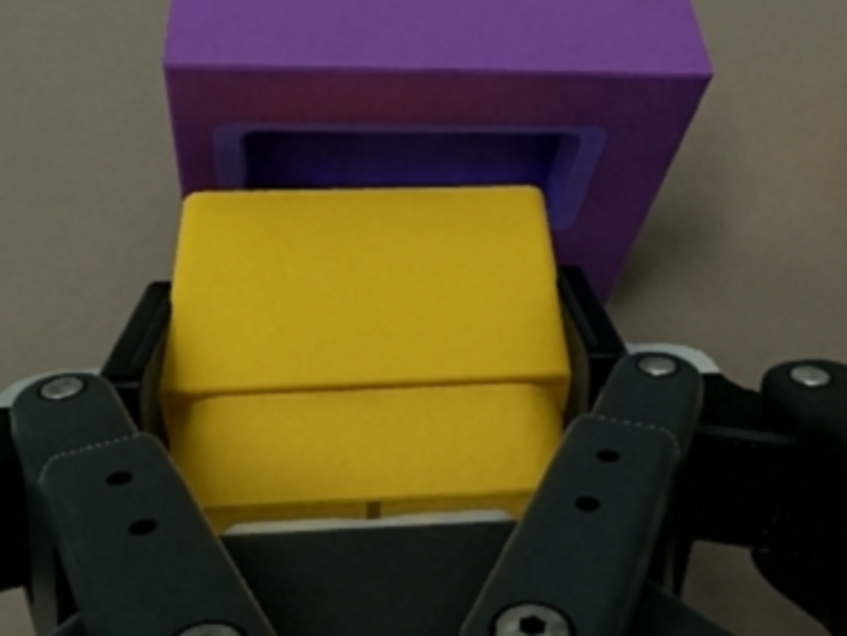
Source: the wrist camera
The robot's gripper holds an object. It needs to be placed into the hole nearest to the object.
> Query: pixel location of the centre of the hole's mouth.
(409, 181)
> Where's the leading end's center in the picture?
(366, 245)
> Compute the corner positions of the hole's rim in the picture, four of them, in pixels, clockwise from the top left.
(238, 130), (584, 133), (552, 224), (244, 226)
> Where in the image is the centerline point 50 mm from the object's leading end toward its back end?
(372, 509)
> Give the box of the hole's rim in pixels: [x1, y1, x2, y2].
[238, 130, 584, 226]
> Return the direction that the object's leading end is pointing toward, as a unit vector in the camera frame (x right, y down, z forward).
[-0.10, -0.65, 0.76]
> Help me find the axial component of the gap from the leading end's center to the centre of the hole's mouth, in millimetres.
14.8 mm
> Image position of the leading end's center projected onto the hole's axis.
(413, 248)
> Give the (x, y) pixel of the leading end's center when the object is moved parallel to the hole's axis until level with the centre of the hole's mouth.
(365, 178)
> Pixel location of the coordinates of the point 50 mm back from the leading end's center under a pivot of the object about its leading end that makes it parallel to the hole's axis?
(374, 531)
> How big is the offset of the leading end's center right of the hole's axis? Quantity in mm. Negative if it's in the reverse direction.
-8.4
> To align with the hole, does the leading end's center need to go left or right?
Right
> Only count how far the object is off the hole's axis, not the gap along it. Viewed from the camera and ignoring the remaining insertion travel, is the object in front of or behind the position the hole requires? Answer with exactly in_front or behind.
in_front
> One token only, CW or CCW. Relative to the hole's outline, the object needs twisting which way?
CW
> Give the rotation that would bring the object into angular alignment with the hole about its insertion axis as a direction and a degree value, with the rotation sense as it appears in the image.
clockwise 2 deg
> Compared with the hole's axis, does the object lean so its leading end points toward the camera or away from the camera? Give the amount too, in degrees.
Away, 9°
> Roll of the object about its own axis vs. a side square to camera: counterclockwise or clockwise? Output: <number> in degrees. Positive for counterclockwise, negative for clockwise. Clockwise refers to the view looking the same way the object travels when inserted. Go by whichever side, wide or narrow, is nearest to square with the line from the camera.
-1
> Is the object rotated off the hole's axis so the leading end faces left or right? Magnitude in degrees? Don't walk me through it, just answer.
0°
